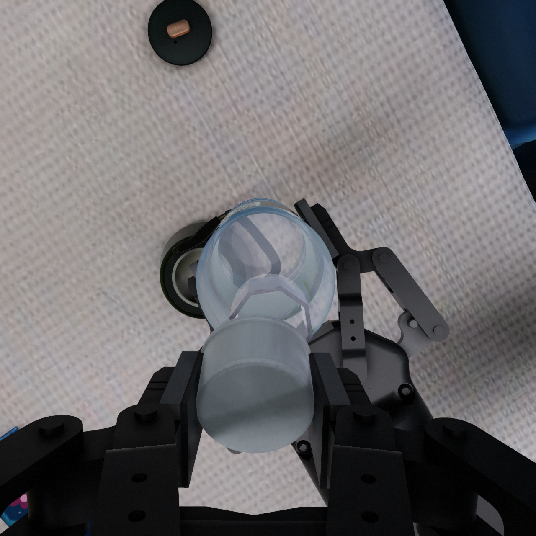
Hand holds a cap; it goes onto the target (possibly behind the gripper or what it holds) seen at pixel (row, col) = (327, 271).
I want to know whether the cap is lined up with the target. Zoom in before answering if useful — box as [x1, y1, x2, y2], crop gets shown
[130, 220, 360, 450]
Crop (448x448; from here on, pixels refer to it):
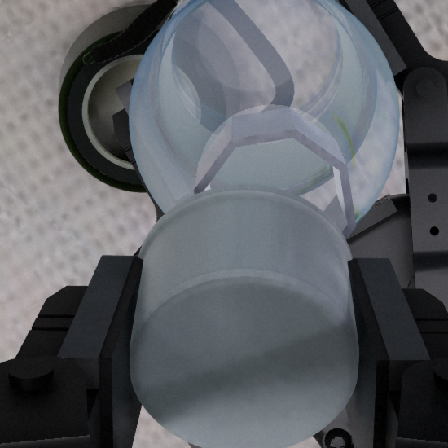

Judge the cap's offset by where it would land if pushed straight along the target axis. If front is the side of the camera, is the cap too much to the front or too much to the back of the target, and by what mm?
Too much to the back, 8.5 mm.

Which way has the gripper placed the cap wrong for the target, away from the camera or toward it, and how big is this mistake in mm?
Away from the camera, 8.5 mm.

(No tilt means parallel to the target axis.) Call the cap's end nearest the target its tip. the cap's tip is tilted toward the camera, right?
yes

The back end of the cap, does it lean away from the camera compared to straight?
Yes

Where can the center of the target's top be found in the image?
(275, 208)

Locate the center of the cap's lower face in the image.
(245, 277)

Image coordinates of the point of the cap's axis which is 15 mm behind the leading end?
(244, 339)

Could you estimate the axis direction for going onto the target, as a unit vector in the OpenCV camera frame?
[-0.03, -0.19, 0.98]

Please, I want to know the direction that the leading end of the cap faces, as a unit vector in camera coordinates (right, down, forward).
[-0.01, -0.43, 0.90]

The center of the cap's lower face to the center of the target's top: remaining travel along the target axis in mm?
7.5 mm

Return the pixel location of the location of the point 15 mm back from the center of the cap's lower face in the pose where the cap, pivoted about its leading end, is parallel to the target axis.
(245, 316)

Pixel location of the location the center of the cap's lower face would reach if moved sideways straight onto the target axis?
(277, 223)

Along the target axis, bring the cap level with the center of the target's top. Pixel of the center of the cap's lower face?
(245, 260)
